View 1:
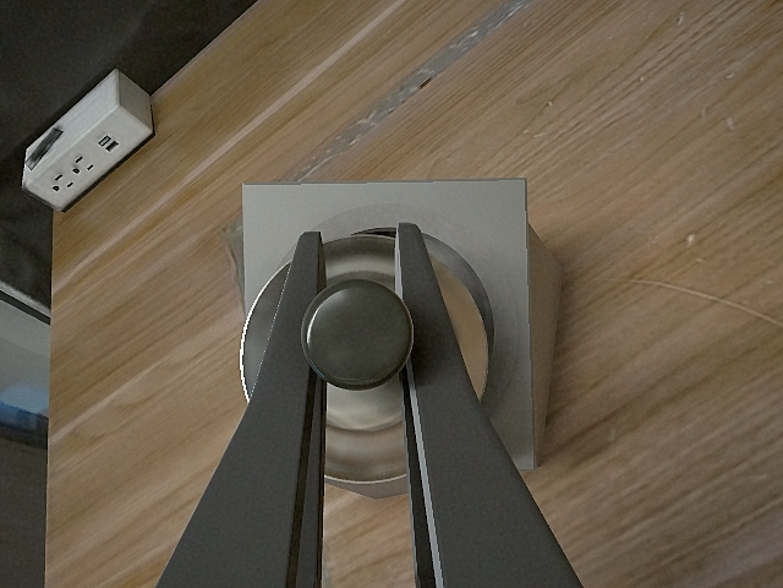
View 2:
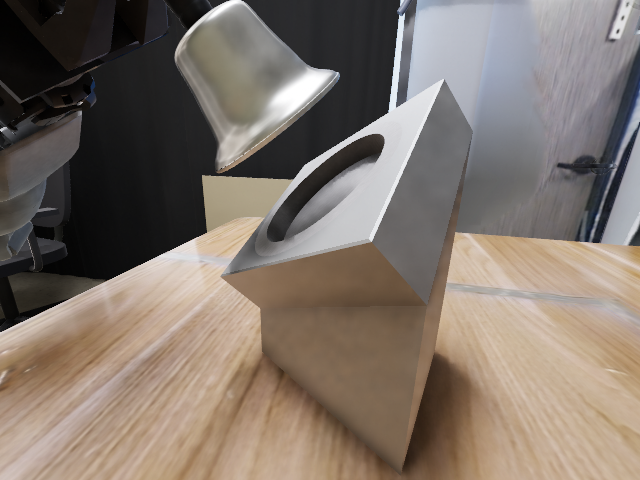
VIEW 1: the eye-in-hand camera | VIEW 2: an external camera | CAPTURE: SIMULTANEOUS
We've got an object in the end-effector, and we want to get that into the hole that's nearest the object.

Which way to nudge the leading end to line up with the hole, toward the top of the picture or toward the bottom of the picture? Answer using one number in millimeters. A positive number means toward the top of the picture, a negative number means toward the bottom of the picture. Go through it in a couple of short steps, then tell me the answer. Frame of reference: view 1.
Leading end at [365, 356], hole at [390, 332]
Gap along the axis ≈ 36.4 mm
Pushed straight in, it lands at [363, 348]
Its miss has a component of 15.9 px toward the bottom of the picture
Scale that way ≈ 2.67 px/mm
Offset = 15.9 / 2.67 = 6.0 mm
Final answer: 6.0
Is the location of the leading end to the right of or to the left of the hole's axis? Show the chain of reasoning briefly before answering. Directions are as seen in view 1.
Leading end at [365, 356], hole at [390, 332]
Gap along the axis ≈ 36.4 mm
Pushed straight in, it lands at [363, 348]
Its miss has a component of 26.4 px to the left
Scale that way ≈ 2.66 px/mm
Offset = 26.4 / 2.66 = 9.9 mm
Final answer: left
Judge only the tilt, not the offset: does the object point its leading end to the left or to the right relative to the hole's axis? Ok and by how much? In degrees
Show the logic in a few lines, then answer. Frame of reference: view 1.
Leading end at [365, 356]
50 mm back along its center line: [362, 351]
If it were straight, that would be at [368, 373]
The difference has a component of 5.8 px to the left
At about 4.18 px/mm, that's 5.8 / 4.18 = 1.4 mm
Its tail end leans asin(1.4 / 50) = 2° that way, so its leading end points to the right
Final answer: right, 2°
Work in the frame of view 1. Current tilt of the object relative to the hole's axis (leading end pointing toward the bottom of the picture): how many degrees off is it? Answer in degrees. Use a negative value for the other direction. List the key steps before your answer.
Leading end at [365, 356]
50 mm back along its center line: [362, 351]
If it were straight, that would be at [368, 373]
The difference has a component of 21.2 px toward the top of the picture
At about 4.19 px/mm, that's 21.2 / 4.19 = 5.1 mm
Its tail end leans asin(5.1 / 50) = 6° that way, so its leading end points toward the bottom of the picture
Final answer: 6
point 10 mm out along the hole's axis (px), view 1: [391, 333]
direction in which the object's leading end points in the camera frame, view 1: [-0.03, 0.12, 0.99]
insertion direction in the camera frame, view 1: [-0.06, 0.02, 1.00]
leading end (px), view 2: [276, 125]
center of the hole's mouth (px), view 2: [320, 185]
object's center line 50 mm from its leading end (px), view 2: [204, 26]
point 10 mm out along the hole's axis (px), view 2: [308, 171]
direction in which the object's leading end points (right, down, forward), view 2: [0.56, 0.69, 0.45]
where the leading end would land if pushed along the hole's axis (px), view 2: [321, 177]
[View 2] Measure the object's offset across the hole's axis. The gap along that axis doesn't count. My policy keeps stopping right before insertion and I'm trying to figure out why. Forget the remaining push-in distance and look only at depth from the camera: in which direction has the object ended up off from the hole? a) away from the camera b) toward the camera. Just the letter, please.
a
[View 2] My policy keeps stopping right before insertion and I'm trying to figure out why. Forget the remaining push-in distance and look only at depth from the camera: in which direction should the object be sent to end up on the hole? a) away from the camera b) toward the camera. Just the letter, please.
b
